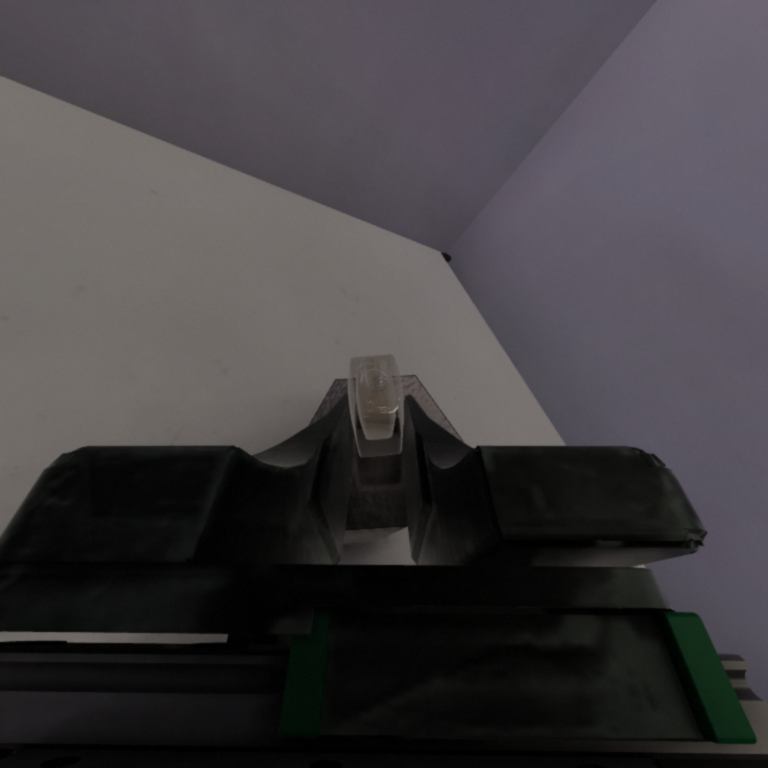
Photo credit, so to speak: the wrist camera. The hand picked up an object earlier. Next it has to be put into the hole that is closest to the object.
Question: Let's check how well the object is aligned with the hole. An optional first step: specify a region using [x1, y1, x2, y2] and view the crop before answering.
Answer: [300, 330, 500, 530]
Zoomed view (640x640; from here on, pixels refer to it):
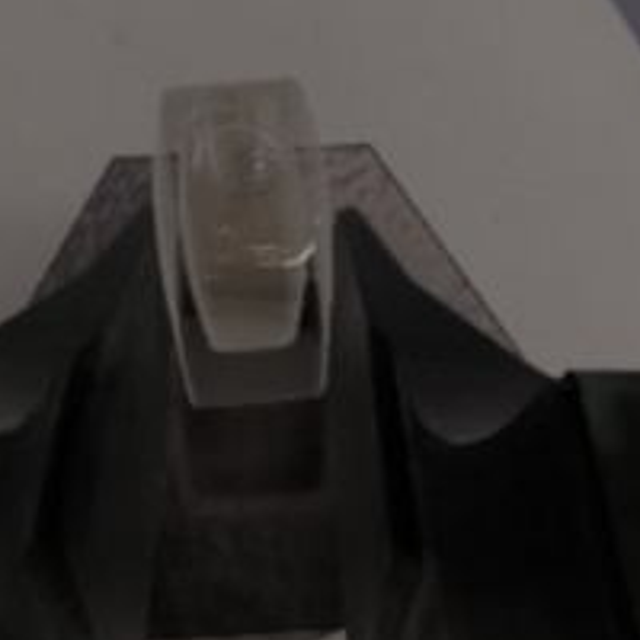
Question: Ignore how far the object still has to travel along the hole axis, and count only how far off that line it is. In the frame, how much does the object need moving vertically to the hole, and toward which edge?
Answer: 10.5 mm, toward the bottom edge
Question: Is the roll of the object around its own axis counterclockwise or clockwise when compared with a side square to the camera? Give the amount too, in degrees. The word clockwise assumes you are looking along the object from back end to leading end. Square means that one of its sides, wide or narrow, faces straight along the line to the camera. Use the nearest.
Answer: Counterclockwise, 1 degree
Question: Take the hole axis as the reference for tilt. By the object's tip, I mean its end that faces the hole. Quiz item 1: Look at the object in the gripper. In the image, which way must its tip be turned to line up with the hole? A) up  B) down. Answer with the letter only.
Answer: A
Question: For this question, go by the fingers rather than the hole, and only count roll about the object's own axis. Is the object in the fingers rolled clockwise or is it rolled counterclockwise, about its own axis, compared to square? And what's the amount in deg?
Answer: Counterclockwise, 6 degrees
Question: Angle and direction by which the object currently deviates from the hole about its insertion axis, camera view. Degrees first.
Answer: 2° counterclockwise
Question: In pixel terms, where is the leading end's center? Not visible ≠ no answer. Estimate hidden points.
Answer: (248, 299)
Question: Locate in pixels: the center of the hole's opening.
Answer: (253, 374)
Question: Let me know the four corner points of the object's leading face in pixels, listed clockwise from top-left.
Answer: (172, 210), (306, 198), (332, 398), (183, 413)
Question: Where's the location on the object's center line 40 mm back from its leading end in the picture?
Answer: (236, 146)
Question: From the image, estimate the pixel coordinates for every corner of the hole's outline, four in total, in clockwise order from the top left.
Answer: (176, 267), (318, 259), (335, 489), (184, 498)
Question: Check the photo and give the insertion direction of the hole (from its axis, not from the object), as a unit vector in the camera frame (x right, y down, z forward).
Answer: [-0.01, 0.30, 0.95]
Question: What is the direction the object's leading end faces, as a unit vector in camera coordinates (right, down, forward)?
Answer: [0.02, 0.54, 0.84]
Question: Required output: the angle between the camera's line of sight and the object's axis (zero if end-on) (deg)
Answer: 26 degrees
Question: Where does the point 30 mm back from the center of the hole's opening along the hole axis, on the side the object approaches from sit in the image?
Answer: (253, 346)
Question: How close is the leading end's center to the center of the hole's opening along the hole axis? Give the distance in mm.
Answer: Unclear when looking along the axis: probably 2 to 19 mm. A side view would settle it.
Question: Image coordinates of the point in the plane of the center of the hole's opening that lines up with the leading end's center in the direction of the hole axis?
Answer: (248, 305)
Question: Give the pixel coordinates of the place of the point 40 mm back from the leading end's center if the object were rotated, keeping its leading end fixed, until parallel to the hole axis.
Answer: (246, 232)
